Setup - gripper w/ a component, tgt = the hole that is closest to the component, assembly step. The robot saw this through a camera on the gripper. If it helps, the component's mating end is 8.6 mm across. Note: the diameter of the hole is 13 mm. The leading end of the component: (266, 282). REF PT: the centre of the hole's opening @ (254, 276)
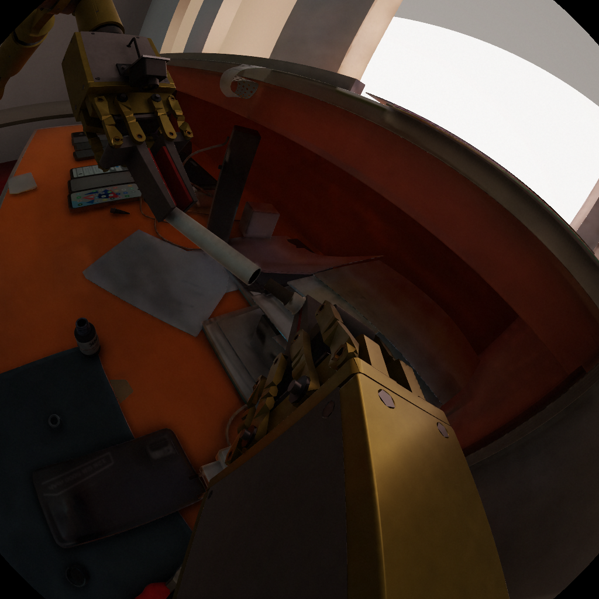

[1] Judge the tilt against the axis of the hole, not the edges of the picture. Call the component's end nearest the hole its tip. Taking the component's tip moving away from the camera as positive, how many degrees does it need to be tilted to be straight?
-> 19°
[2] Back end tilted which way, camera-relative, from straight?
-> Away from the camera.
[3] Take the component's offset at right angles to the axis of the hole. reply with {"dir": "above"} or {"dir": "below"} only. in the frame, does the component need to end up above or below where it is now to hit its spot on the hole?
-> {"dir": "below"}
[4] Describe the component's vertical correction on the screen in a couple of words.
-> Move it down
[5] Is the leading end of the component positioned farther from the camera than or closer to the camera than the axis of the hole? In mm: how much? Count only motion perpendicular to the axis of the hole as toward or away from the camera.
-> Hard to tell from this view: probably between 10 mm closer and 1 mm farther. A closer look or another angle would help.
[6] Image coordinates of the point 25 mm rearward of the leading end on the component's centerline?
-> (296, 304)
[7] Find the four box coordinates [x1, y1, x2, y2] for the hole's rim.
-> [248, 268, 260, 284]
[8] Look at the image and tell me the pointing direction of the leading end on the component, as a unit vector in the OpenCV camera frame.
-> [-0.79, -0.58, -0.21]
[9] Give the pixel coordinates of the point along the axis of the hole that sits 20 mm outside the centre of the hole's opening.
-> (277, 293)
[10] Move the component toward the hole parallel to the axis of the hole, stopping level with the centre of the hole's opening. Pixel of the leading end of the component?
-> (255, 274)
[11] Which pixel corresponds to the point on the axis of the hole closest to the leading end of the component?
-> (266, 285)
